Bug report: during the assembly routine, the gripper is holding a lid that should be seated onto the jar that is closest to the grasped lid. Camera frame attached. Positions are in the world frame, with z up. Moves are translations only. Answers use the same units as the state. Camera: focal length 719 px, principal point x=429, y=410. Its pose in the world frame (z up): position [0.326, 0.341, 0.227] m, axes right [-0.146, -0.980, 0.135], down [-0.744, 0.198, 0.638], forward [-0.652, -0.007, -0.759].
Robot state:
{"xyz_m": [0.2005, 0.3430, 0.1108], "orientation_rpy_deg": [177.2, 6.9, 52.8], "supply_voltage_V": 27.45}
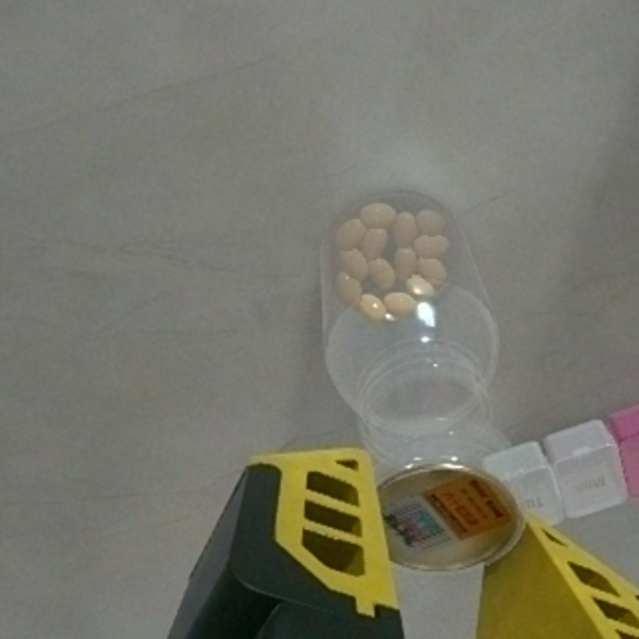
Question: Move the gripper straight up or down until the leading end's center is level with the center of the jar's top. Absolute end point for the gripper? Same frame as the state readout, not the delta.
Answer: [0.2005, 0.3430, 0.0950]
